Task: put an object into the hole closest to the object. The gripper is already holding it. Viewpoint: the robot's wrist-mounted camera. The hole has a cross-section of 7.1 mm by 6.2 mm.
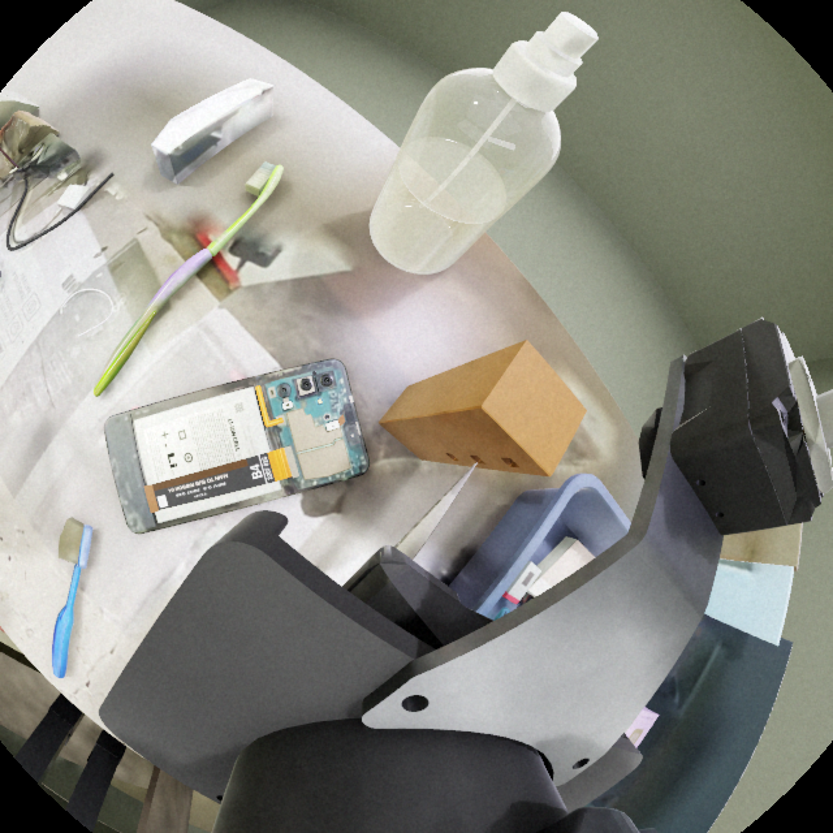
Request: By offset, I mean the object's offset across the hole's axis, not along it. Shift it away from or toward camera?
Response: Away
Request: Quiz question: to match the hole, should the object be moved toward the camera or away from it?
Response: Away from it
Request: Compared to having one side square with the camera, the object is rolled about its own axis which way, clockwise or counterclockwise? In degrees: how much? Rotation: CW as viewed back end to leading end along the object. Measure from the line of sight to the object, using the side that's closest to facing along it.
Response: Can't tell exactly from this view: somewhere between 29 degrees clockwise and 16 degrees counterclockwise. I'd look again from closer, or from another side.
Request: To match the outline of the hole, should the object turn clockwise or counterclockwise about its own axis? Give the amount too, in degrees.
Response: Unclear from this view: somewhere between 37 degrees clockwise and 8 degrees counterclockwise. A closer look or another angle would help.
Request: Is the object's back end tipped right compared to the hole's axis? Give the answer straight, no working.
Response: No
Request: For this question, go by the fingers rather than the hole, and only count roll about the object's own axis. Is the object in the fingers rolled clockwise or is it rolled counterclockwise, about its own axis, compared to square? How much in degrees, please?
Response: Hard to tell from this view: probably between 25 degrees clockwise and 21 degrees counterclockwise. I'd look again from closer, or from another side.
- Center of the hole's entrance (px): [477, 459]
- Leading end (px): [475, 463]
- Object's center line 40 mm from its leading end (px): [417, 536]
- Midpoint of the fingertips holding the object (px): [381, 576]
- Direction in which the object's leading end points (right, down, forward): [0.63, -0.73, 0.26]
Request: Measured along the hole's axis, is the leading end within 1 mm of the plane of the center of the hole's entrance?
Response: No
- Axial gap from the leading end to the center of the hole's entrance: 3.0 mm
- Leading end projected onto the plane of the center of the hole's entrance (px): [479, 457]
